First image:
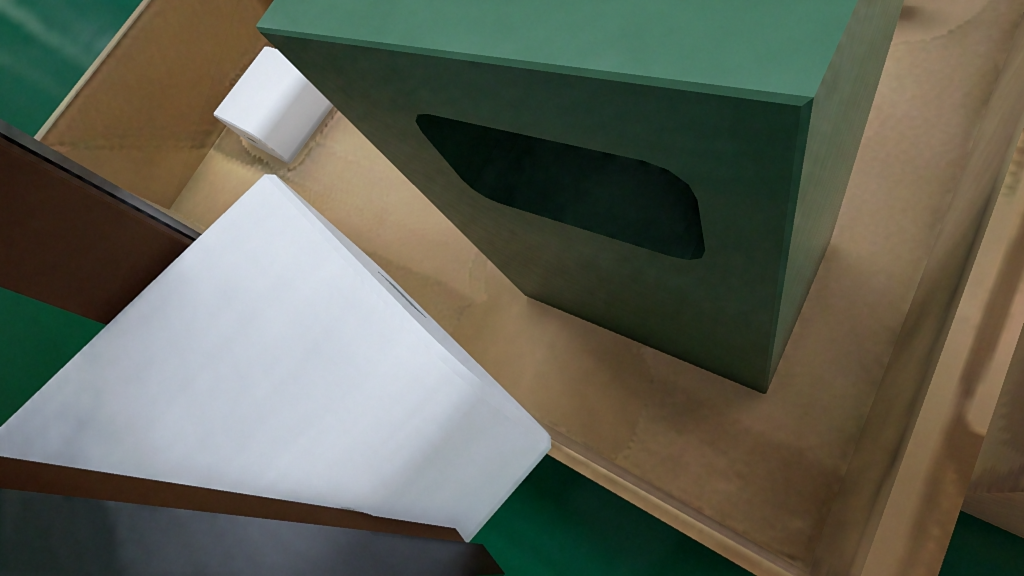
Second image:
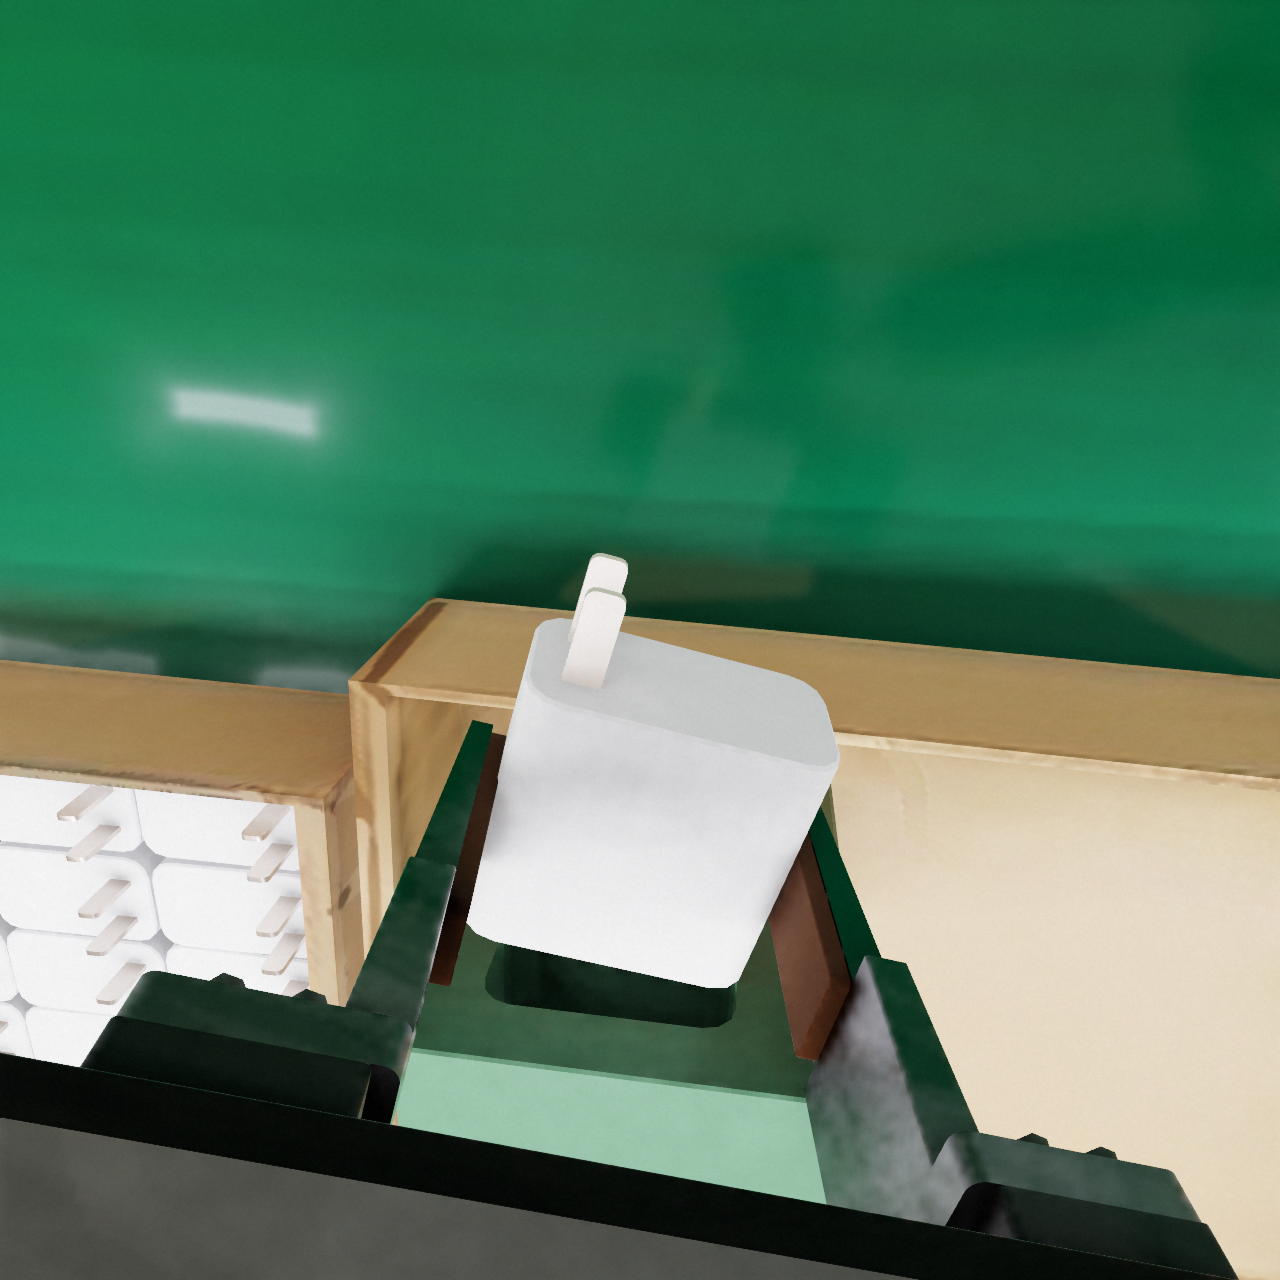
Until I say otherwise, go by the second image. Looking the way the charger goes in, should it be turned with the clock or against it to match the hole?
With it
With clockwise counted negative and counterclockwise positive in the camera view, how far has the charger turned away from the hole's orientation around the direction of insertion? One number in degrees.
+7°
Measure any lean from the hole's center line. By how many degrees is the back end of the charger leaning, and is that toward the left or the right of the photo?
13°, toward the right.
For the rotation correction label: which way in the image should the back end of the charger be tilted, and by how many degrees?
Left, 13°
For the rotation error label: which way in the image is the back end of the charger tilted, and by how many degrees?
Right, 13°
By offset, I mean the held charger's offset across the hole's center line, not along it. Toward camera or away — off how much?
20.2 mm toward the camera.
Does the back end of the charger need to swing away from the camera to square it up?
Yes
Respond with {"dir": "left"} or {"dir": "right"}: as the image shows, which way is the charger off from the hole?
{"dir": "left"}
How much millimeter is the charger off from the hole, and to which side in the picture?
2.4 mm to the left
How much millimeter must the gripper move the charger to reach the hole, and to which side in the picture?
2.4 mm to the right
